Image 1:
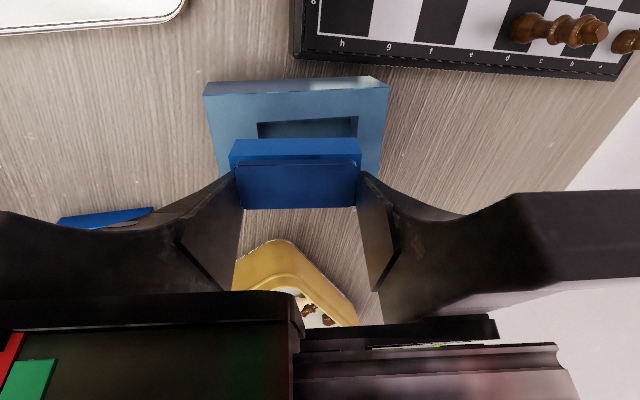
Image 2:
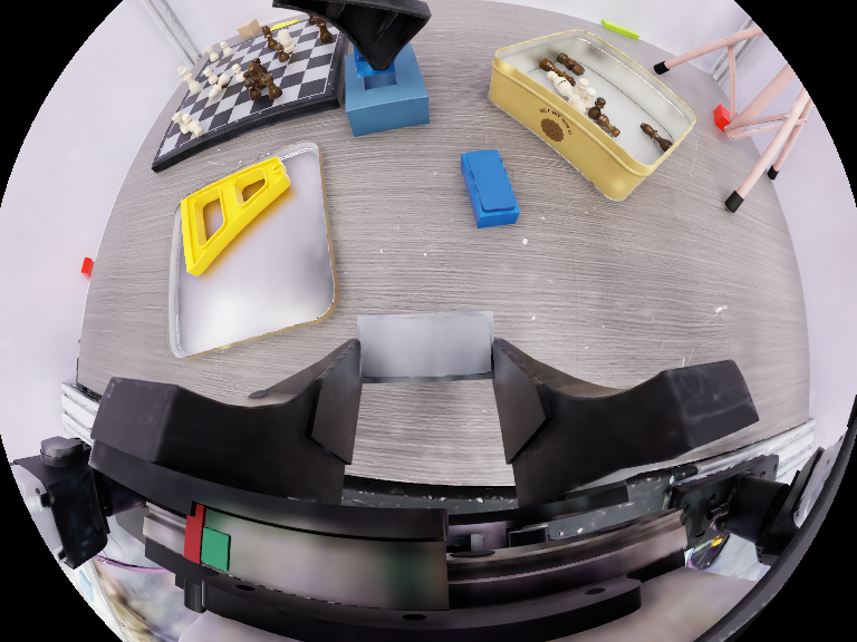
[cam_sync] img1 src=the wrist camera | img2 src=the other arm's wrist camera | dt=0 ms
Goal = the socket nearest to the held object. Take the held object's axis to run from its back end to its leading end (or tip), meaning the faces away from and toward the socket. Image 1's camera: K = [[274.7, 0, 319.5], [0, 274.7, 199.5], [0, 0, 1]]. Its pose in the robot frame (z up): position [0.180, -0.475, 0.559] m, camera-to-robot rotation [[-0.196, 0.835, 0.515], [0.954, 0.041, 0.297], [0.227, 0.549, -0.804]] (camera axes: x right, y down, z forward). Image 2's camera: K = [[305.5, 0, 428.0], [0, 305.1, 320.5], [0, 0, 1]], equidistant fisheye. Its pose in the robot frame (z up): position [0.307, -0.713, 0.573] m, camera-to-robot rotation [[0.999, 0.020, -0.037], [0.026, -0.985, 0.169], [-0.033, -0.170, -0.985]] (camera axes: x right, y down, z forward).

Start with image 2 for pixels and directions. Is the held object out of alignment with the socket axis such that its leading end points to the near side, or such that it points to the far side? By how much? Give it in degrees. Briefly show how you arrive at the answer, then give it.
If it were straight, the held object would be seen about 61° from end-on
It's seen about 51° from end-on
Its back end leans 61 - 51 = 10° to the near side, so its leading end points to the far side
Final answer: 10° to the far side
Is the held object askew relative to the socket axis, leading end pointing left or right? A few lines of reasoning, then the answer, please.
Leading end at (373, 53)
10 mm back along its center line: (372, 46)
If it were straight, that would be at (371, 45)
The difference has a component of 0.4 px right
At about 1.13 px/mm, that's 0.4 / 1.13 = 0.4 mm
Its back end leans asin(0.4 / 10) = 2° that way, so its leading end points left
Final answer: Left
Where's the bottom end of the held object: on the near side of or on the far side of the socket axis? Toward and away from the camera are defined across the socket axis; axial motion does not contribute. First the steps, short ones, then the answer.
Image 2: leading end at (373, 53), socket at (378, 70)
Image 1: leading end at (297, 164), socket at (309, 144)
Let g be the gap along the axis, d the offset away from image 2's camera, and s the offset to the right in image 2
s ≈ -1.1 mm
In image 2 it looks 18.0 mm out along the axis: 0.85 g + 0.53 d = 18.0
In image 1 it looks -11.3 mm across the axis (right is positive): 0.92 d - 0.39 s = -11.3
Solving: g = 29.1 mm, d = -12.7 mm
Final answer: Near side
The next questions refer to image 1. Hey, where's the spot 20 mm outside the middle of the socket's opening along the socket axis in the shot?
(316, 156)
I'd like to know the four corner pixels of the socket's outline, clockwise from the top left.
(256, 122), (358, 115), (354, 162), (262, 171)
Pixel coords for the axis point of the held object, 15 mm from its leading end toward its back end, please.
(297, 178)
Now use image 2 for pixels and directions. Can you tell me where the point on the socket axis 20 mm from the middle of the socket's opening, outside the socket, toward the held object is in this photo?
(374, 55)
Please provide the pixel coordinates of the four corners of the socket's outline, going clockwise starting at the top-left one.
(360, 59), (391, 53), (398, 84), (362, 90)
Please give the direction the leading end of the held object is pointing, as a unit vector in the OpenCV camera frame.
[-0.04, 0.00, 1.00]
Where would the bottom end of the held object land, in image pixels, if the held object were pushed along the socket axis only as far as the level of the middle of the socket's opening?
(378, 76)
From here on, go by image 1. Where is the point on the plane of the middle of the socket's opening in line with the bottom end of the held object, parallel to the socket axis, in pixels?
(290, 144)
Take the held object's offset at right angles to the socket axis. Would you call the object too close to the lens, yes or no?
Yes
